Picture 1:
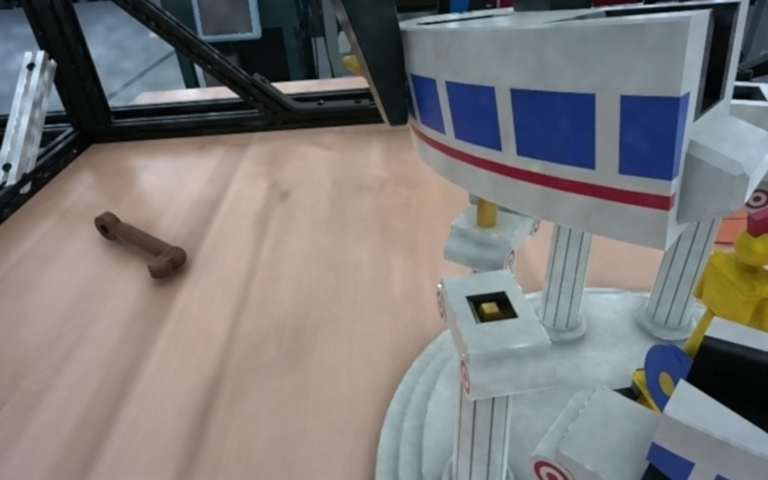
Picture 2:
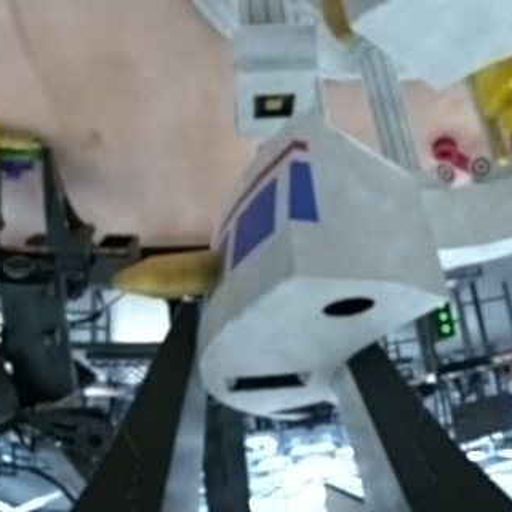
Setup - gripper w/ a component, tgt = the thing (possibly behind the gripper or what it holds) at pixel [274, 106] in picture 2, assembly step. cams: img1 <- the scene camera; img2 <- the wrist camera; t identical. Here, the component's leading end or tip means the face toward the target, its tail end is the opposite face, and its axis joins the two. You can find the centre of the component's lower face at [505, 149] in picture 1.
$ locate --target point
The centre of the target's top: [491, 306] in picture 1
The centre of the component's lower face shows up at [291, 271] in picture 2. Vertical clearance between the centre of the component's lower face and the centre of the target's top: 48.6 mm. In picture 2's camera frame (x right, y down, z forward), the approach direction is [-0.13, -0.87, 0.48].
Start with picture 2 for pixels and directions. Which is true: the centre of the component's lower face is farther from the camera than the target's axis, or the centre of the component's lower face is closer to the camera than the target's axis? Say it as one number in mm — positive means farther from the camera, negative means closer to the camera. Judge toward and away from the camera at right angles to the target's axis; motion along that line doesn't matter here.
+2

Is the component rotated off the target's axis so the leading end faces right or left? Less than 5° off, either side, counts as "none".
none

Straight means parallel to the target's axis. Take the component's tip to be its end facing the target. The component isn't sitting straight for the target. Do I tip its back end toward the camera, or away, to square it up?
Away

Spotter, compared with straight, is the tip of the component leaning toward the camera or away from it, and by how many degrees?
Away from the camera, 9.3°
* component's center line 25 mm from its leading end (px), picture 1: [505, 30]
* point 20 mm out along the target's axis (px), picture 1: [495, 248]
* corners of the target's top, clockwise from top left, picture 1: [438, 277], [510, 267], [554, 341], [468, 354]
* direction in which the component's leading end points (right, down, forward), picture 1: [0.10, 0.90, 0.42]
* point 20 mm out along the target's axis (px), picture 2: [280, 167]
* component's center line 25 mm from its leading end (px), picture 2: [303, 369]
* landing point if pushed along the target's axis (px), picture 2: [273, 110]
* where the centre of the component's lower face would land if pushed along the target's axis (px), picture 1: [493, 311]
